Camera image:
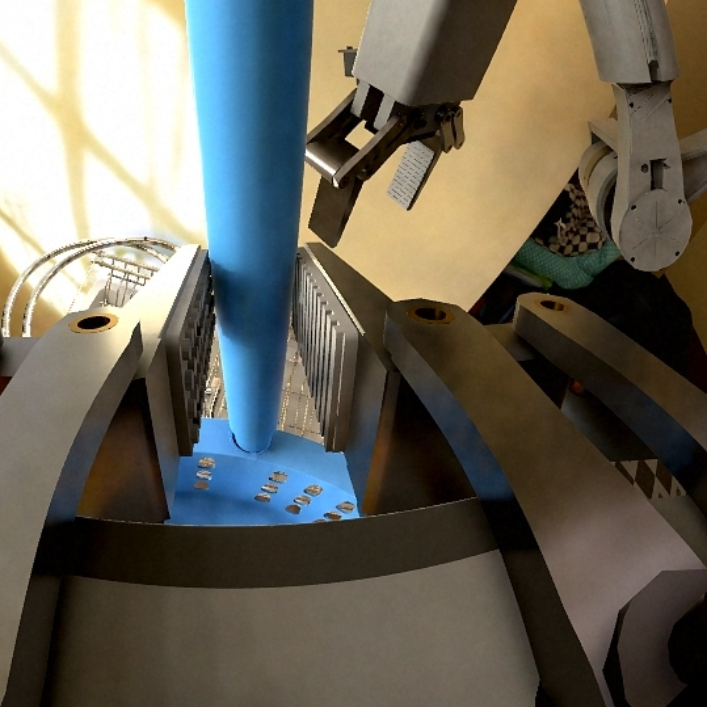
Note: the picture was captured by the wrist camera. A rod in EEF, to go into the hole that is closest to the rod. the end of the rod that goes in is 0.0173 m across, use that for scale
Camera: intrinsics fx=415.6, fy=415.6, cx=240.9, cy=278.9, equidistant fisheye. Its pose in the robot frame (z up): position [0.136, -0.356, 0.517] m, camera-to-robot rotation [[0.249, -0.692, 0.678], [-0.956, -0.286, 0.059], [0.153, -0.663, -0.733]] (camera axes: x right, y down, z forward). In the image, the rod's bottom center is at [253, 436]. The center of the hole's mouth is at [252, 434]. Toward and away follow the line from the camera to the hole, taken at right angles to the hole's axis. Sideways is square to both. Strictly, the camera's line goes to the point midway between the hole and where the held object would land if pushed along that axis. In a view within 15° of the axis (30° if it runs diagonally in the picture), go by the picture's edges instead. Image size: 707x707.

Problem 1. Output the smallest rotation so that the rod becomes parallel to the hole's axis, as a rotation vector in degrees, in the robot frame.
[10, 1, 0]

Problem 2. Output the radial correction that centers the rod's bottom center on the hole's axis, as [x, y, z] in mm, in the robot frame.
[1.7, 0.8, 0.0]

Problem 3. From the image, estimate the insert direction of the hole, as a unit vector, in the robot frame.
[0.00, 0.00, -1.00]

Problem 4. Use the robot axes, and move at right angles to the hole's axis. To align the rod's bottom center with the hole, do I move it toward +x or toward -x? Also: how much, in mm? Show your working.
Move to the right ≈ -1.1 mm, along [-0.19, -0.98, 0.00]
Move away from the viewer ≈ 1.5 mm, along [0.98, -0.19, 0.00]
x: -1.1 × -0.19 + 1.5 × 0.98 = 1.7 mm
Answer: +x, 1.7 mm

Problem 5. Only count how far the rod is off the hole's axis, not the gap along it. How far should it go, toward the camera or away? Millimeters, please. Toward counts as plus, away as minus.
-1.5 mm

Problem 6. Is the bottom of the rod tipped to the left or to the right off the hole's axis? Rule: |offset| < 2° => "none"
Right

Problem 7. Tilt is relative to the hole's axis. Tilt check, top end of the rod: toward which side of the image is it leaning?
Left

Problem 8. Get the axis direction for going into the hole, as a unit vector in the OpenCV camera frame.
[-0.15, 0.66, 0.73]

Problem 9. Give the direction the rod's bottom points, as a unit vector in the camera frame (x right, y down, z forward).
[0.03, 0.69, 0.72]

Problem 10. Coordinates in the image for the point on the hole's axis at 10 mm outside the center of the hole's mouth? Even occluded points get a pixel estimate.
[256, 426]

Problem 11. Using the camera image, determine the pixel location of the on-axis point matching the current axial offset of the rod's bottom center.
[252, 432]

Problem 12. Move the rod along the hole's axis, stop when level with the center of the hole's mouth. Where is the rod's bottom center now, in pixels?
[252, 437]

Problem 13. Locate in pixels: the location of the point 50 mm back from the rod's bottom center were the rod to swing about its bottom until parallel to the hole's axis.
[277, 389]
